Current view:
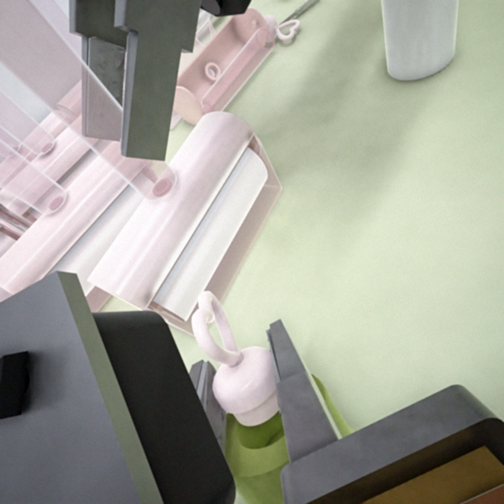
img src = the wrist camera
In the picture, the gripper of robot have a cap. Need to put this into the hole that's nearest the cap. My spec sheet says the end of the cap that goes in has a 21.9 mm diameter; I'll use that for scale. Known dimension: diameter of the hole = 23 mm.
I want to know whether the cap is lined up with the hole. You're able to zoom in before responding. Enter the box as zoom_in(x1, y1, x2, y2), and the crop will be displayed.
zoom_in(190, 284, 410, 504)
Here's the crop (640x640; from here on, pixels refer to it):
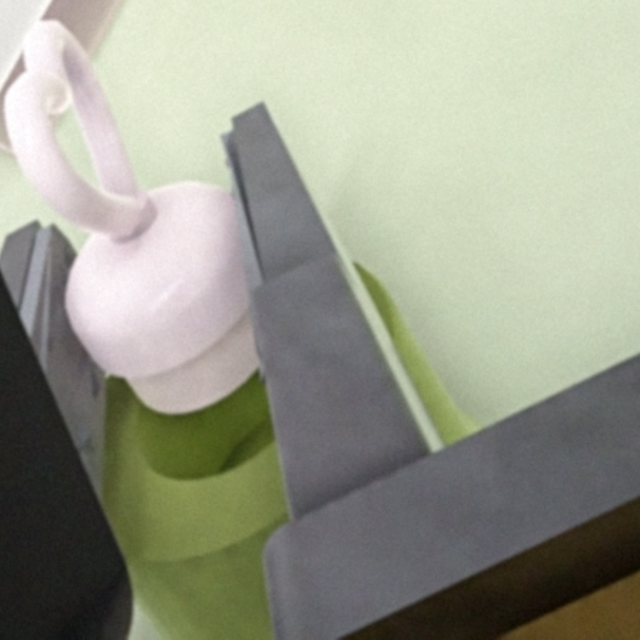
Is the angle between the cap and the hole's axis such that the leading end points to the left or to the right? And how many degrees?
0°
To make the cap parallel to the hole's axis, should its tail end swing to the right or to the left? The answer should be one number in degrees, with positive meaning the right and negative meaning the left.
0
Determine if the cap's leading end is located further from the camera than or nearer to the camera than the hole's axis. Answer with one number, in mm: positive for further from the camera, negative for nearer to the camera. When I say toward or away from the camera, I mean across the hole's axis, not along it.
4.5
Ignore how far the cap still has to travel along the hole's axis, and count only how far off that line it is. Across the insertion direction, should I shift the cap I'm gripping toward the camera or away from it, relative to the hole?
I should shift it toward the camera.
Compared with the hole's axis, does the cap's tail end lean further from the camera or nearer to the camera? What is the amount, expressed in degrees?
Nearer, 3°
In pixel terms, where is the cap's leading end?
(206, 340)
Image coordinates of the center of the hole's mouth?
(228, 382)
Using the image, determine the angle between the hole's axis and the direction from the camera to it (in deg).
55°
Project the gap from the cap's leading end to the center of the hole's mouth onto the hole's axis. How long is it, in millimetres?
2.6 mm
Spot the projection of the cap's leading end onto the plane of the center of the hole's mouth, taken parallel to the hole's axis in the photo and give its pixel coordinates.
(218, 358)
